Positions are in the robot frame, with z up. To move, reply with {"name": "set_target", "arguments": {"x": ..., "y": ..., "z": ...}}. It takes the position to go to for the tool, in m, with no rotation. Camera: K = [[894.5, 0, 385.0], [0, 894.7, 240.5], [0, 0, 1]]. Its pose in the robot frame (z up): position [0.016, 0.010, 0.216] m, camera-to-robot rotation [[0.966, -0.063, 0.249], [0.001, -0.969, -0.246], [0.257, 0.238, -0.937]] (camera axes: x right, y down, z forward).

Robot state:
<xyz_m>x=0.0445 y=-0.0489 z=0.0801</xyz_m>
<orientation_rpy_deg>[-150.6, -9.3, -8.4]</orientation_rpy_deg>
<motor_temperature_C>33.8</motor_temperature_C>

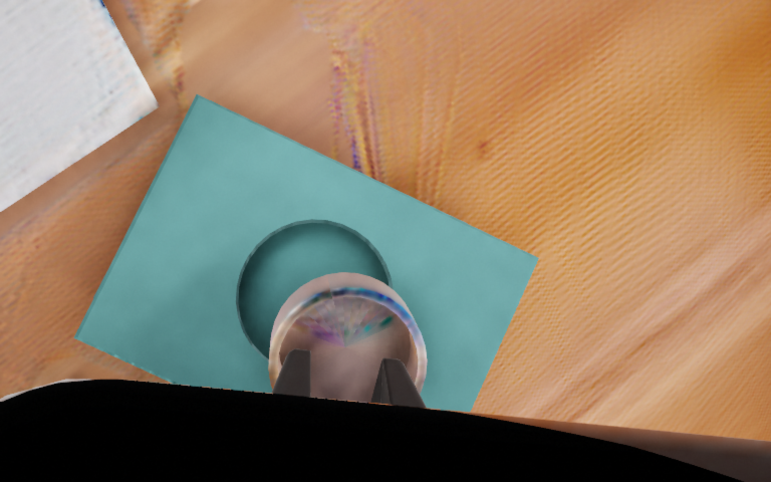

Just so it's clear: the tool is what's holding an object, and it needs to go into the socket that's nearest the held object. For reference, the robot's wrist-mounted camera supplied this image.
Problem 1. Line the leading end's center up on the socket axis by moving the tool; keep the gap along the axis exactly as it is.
{"name": "set_target", "arguments": {"x": 0.0403, "y": -0.0405, "z": 0.0766}}
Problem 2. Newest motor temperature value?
33.8 C
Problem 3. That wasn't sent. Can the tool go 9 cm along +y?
{"name": "set_target", "arguments": {"x": 0.0445, "y": 0.0411, "z": 0.0801}}
